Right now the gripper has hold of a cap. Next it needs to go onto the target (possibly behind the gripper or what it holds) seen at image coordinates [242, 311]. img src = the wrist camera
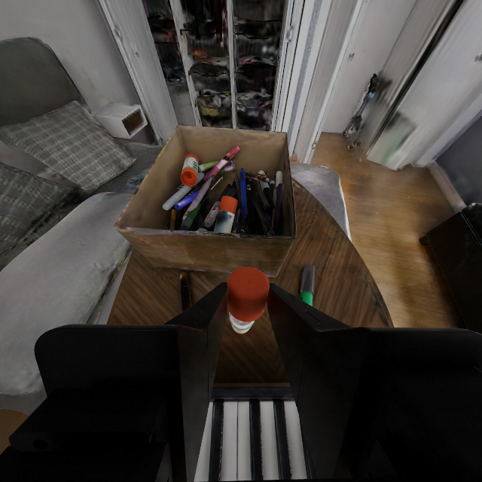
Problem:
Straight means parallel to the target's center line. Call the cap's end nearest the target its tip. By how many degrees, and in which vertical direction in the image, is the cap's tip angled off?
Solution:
20.8° down
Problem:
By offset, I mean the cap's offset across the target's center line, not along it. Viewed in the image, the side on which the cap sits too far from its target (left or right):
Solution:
Right
